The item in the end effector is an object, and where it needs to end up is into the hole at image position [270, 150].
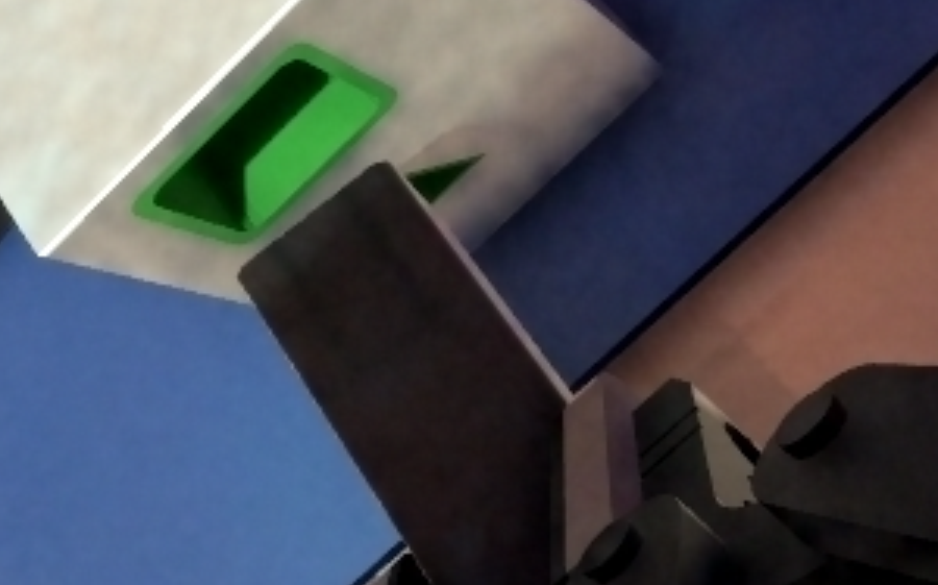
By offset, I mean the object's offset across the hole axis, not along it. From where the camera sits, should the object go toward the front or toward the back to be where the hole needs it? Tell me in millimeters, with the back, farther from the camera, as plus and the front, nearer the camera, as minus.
-13 mm

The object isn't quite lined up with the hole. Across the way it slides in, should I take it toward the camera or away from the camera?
toward

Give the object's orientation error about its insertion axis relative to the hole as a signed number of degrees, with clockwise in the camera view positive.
10°

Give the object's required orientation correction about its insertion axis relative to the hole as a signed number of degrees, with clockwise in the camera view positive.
-10°

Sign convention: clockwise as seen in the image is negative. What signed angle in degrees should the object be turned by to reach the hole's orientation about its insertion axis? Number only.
10

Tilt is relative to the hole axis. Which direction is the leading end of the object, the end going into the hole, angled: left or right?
right

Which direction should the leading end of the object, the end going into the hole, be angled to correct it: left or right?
left

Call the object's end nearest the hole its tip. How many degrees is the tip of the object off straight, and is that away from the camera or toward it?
6°, away from the camera
